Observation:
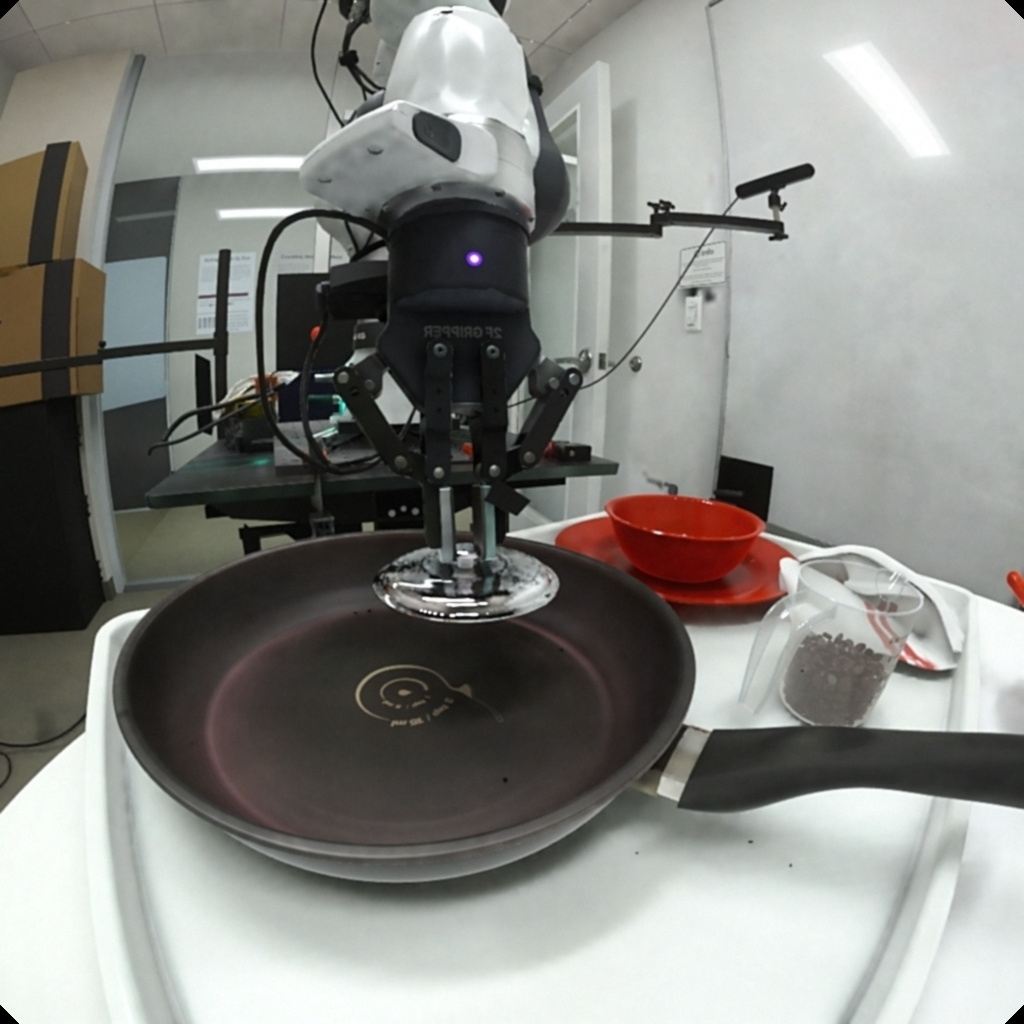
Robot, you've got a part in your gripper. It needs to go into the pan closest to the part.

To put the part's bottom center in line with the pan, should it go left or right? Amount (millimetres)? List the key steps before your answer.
Bottom at [465, 580], pan at [399, 614]
Gap along the axis ≈ 20.5 mm
Pushed straight in, it lands at [466, 615]
Its miss has a component of 66.8 px right
Scale that way ≈ 1.85 px/mm
Offset = 66.8 / 1.85 = 36.1 mm
Answer: left, 36.1 mm
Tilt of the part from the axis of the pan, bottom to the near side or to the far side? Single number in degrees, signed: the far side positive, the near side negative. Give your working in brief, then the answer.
If it were straight, the part would be seen about 67° from end-on
It's seen about 67° from end-on
Its upper end leans 67 - 67 = 0°
Answer: 0
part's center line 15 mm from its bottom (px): [465, 553]
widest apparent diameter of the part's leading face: 186 px
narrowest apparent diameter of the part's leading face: 73 px
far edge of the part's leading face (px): [459, 550]
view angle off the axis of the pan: 63 degrees
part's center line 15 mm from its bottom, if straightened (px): [465, 554]
